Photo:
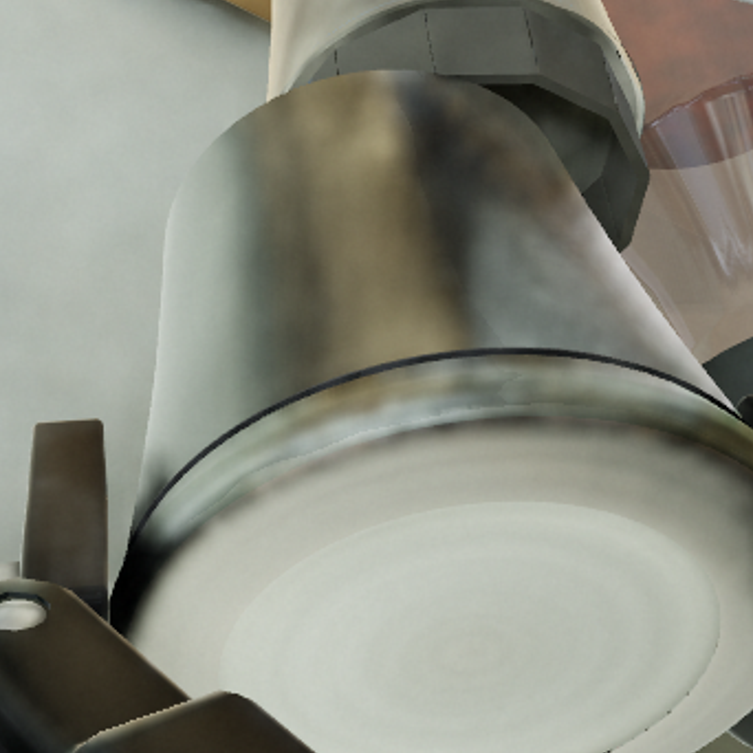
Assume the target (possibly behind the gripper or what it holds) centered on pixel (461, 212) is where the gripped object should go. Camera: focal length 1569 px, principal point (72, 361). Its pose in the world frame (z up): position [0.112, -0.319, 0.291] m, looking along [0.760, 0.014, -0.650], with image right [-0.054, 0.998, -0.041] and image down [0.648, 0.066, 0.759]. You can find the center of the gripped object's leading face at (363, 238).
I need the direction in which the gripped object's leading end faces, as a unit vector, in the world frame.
[0.10, -0.05, -0.99]

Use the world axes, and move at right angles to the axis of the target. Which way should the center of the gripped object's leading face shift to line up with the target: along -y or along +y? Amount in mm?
+y, 12.4 mm

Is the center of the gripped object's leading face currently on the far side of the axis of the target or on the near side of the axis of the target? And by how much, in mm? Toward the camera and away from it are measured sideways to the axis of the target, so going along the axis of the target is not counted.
Near side, 3.7 mm

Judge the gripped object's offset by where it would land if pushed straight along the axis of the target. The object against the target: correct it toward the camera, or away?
away

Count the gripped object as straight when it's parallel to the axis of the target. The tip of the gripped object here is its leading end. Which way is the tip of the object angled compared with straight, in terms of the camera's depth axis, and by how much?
Away from the camera, 5°

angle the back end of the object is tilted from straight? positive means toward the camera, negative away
+5°

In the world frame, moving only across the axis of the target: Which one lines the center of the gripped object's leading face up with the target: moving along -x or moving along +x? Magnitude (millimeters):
-x, 0.1 mm

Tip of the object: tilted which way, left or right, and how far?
5° to the left

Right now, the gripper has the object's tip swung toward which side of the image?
Left

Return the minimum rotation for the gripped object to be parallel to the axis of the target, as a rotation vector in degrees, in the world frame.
[3, 6, 0]

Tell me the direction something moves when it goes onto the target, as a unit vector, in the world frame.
[0.00, 0.00, -1.00]
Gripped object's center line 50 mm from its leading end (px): (442, 566)
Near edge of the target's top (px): (446, 74)
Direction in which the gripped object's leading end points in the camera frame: [-0.02, -0.69, 0.72]
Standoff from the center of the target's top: 5.5 mm
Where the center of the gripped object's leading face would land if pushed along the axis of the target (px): (360, 206)
